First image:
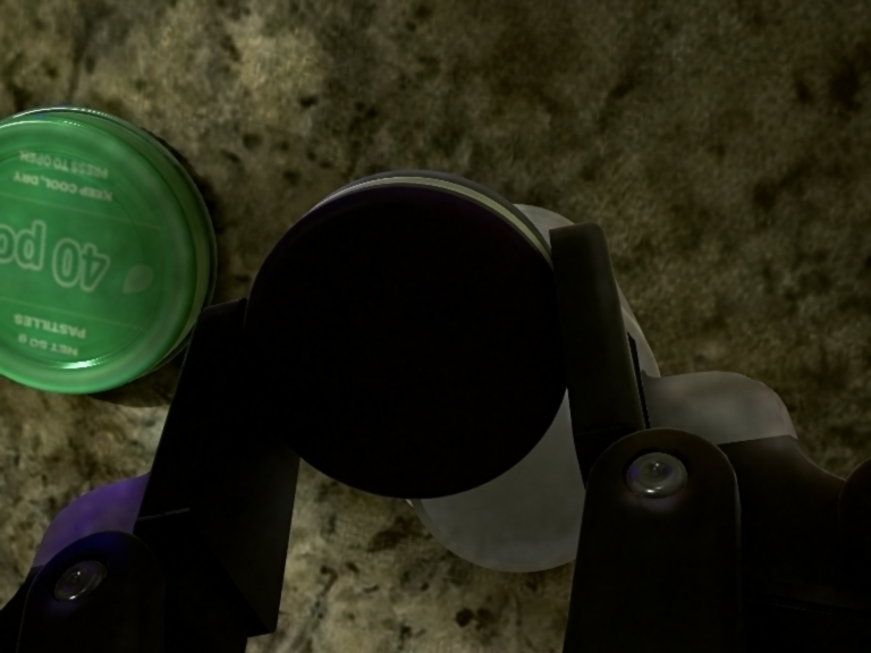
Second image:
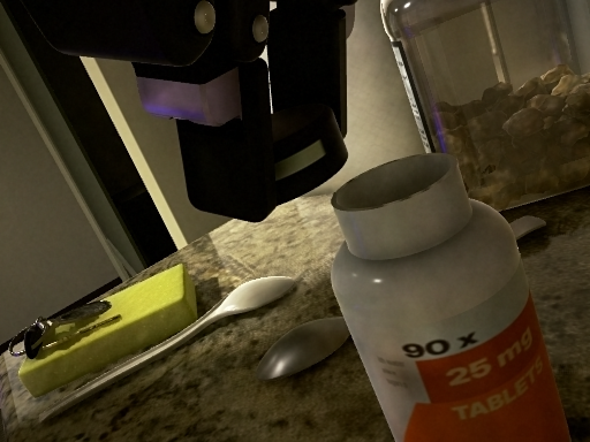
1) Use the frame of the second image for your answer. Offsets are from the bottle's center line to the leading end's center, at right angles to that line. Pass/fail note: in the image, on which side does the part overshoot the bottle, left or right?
Left
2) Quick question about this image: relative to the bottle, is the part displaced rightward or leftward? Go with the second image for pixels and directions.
It's displaced leftward.
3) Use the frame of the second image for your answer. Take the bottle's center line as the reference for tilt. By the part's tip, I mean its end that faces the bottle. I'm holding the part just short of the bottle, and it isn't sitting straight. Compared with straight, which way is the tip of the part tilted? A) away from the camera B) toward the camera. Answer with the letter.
A
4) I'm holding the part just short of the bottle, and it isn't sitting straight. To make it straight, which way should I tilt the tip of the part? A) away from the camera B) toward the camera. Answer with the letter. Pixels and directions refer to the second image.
B
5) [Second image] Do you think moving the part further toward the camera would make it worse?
No
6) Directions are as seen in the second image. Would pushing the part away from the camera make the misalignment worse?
Yes
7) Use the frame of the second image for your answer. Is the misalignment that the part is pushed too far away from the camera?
Yes
